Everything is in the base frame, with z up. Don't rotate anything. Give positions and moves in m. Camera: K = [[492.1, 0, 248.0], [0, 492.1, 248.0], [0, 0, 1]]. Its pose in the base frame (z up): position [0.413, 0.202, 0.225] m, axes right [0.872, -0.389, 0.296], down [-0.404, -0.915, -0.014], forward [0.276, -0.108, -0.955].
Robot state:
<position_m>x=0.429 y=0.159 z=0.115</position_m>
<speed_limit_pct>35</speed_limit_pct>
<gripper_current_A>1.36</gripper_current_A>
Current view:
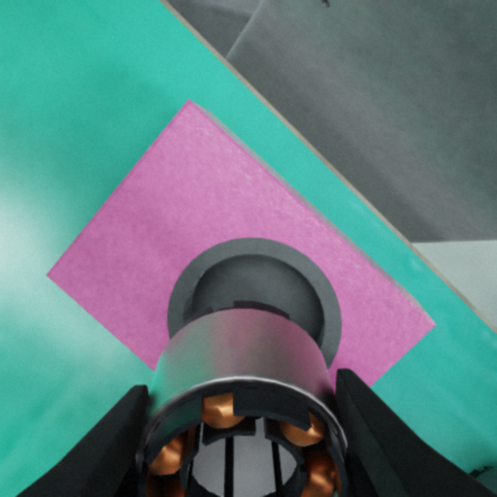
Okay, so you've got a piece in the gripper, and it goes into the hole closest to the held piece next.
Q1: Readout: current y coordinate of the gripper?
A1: 0.159

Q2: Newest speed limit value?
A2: 35%

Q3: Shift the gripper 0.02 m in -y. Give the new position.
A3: x=0.429 y=0.139 z=0.115
